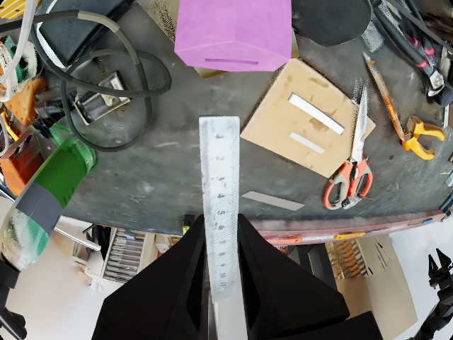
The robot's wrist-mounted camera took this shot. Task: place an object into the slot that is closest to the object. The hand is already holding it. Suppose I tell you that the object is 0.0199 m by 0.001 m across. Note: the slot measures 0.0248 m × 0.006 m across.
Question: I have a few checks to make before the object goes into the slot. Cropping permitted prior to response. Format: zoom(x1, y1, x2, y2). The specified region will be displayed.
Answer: zoom(90, 0, 370, 280)
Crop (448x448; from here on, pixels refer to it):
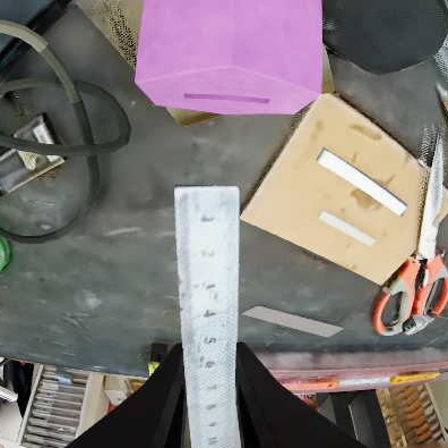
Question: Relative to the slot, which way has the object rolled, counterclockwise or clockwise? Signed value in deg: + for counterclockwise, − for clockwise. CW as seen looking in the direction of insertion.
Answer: -16
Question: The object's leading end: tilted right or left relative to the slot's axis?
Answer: Left
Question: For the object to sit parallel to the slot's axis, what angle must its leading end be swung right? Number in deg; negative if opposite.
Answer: 4
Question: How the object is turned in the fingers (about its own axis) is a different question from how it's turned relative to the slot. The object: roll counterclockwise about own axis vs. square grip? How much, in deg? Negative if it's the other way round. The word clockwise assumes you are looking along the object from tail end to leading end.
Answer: -14
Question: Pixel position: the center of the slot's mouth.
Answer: [227, 97]
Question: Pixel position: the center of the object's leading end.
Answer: [207, 183]
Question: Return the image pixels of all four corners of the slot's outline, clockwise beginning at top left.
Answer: [182, 93], [271, 99], [268, 103], [184, 98]
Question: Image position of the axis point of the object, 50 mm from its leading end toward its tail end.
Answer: [210, 338]
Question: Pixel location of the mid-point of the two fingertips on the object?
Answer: [210, 355]
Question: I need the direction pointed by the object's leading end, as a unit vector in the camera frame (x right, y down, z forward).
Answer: [0.00, -0.95, -0.31]
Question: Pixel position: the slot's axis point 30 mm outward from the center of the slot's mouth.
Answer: [220, 198]
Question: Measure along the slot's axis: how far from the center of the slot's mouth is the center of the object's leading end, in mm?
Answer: 25.6 mm
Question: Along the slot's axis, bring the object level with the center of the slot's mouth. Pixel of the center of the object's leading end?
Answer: [212, 96]
